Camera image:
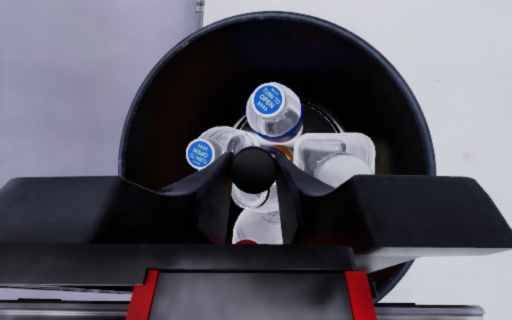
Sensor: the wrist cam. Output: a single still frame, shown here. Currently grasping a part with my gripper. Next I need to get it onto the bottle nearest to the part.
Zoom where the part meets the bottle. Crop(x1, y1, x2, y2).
crop(180, 70, 340, 230)
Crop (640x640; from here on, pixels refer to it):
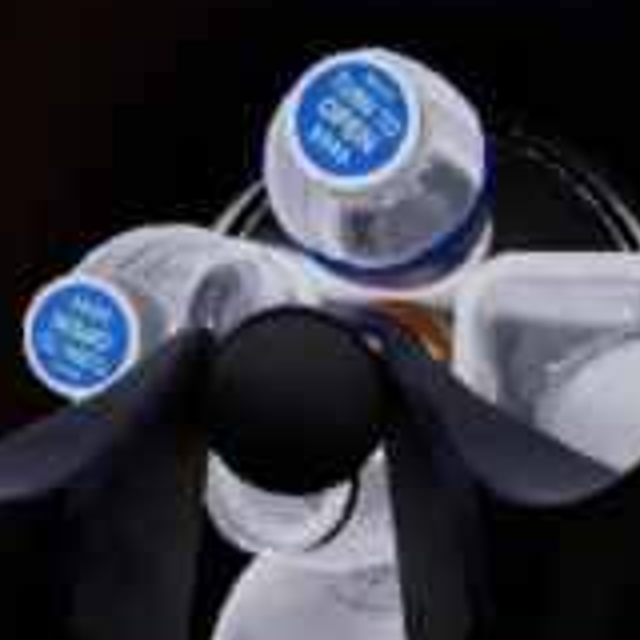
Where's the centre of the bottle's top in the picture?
(266, 491)
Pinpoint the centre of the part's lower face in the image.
(295, 393)
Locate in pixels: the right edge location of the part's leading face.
(386, 393)
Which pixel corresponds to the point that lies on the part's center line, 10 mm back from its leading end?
(293, 402)
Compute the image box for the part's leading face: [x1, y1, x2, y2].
[205, 303, 386, 482]
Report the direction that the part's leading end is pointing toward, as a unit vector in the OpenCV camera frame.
[0.02, -0.10, 0.99]
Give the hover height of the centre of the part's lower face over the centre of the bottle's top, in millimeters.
13.9 mm
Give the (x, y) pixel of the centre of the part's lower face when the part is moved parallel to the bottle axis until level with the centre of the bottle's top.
(313, 386)
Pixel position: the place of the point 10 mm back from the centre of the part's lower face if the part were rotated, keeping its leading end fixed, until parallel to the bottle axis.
(280, 400)
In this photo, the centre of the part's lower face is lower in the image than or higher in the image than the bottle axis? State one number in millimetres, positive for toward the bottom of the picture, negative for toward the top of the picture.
-19.8
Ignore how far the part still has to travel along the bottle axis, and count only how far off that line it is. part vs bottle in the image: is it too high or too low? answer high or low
high
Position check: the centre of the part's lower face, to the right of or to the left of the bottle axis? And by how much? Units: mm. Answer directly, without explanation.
Right, 8.8 mm
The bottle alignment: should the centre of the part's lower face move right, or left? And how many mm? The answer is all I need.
Left, 8.8 mm
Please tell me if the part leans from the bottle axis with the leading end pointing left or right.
Left
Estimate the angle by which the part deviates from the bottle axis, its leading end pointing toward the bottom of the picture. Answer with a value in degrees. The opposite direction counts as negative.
-2
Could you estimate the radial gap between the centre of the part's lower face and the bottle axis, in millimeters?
21.7 mm
